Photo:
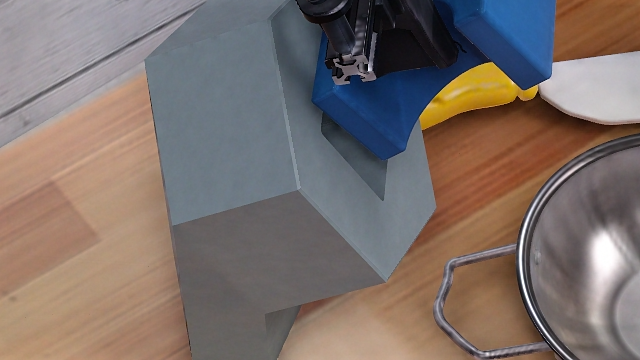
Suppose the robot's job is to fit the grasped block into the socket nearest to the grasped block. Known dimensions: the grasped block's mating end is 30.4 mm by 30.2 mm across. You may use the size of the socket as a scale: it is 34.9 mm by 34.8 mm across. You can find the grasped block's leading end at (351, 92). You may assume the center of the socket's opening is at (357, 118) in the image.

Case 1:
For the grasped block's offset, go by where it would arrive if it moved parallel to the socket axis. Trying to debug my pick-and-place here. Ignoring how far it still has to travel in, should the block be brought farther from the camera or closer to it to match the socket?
Farther

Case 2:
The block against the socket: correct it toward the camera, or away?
away
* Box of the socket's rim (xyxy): [319, 33, 392, 202]
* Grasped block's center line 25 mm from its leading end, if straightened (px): (431, 68)

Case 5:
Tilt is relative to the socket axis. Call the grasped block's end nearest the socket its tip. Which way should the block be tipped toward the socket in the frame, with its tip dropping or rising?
rising
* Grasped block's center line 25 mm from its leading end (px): (420, 57)

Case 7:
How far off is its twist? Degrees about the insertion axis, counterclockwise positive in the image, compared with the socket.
-3

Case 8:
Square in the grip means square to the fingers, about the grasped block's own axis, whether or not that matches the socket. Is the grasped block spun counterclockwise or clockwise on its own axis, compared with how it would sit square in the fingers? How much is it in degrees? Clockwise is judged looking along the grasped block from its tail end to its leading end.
2° clockwise
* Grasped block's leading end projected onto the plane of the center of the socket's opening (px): (341, 95)
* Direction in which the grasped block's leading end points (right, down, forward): [-0.73, 0.36, 0.58]

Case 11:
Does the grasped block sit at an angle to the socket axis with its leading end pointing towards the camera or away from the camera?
Away

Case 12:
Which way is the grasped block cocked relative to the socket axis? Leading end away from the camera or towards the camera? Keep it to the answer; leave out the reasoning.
Away
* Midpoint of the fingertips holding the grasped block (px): (426, 35)
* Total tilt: 11°
